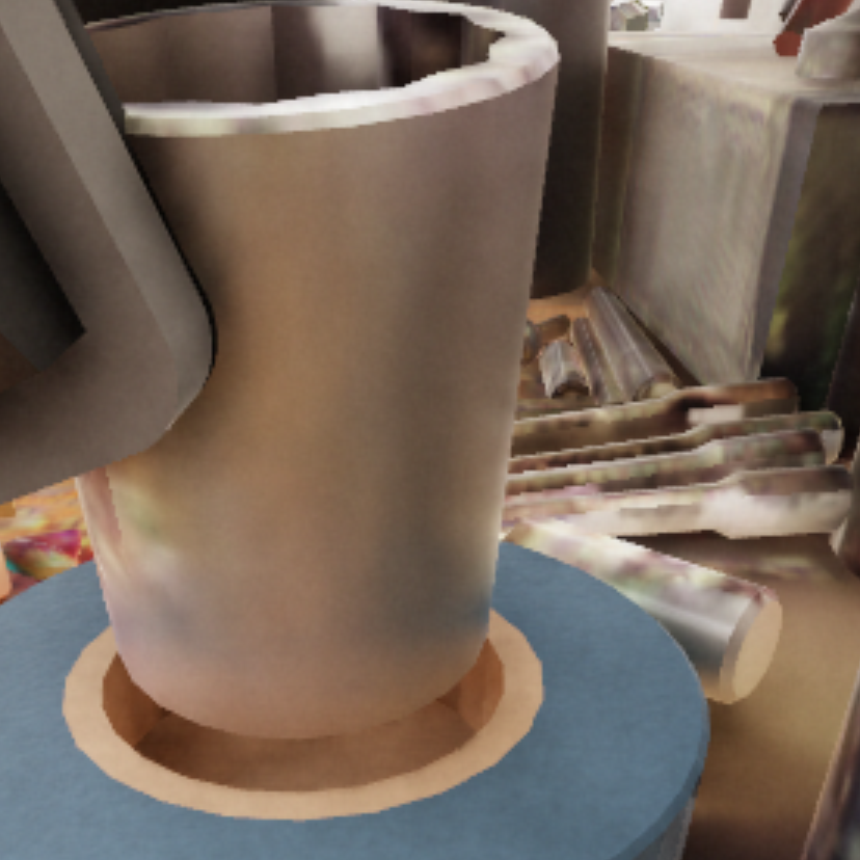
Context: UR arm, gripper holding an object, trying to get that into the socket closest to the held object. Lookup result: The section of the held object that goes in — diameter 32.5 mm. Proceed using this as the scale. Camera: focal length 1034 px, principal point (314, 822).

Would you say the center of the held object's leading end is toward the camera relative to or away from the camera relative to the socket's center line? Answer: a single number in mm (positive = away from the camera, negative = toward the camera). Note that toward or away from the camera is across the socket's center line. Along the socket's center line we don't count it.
2.6
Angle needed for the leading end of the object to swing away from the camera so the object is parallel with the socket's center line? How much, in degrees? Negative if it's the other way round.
-7
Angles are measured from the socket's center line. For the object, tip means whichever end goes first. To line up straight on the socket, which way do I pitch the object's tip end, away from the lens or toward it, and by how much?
Toward the lens, 7°
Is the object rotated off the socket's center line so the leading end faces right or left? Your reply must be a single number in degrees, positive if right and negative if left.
1
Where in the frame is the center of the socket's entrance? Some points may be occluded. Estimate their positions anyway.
(302, 671)
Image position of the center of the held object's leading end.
(302, 616)
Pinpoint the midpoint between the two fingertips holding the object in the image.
(154, 234)
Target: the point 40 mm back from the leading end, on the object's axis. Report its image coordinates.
(266, 53)
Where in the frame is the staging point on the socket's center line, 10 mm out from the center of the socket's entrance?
(297, 565)
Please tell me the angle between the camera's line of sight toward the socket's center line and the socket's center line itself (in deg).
59°
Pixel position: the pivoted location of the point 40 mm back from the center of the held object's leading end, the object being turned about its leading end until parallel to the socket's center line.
(275, 42)
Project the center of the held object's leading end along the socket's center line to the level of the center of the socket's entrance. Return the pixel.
(303, 656)
